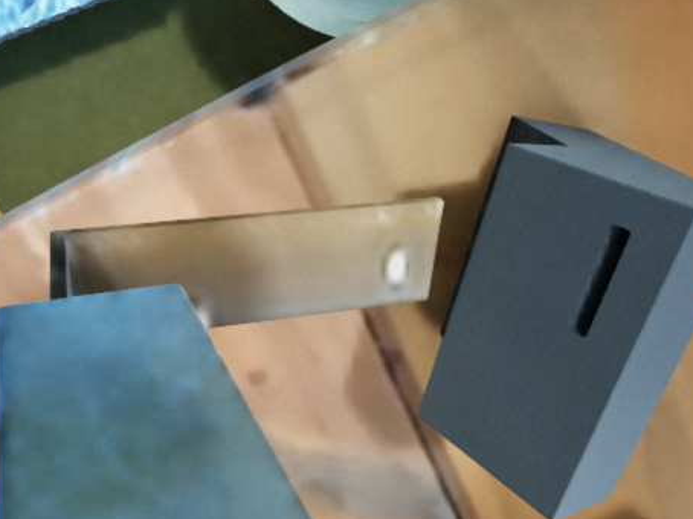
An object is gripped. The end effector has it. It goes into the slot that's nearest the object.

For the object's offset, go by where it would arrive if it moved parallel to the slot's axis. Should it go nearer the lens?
Yes
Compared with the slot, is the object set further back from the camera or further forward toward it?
Further back
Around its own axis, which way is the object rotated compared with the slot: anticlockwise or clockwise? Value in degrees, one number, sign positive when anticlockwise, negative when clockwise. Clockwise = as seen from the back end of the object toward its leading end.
0
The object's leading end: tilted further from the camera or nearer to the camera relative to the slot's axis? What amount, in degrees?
20 deg nearer
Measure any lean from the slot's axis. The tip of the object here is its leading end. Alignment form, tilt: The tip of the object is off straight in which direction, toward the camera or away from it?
The tip is off straight by 20° toward the camera.
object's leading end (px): (433, 250)
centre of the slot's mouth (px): (597, 282)
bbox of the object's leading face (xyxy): [423, 195, 445, 301]
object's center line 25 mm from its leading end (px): (296, 262)
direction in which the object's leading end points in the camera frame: [0.97, -0.10, 0.22]
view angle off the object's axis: 62 deg
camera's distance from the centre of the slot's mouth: 13.4 cm
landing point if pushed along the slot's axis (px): (514, 243)
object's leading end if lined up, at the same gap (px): (517, 293)
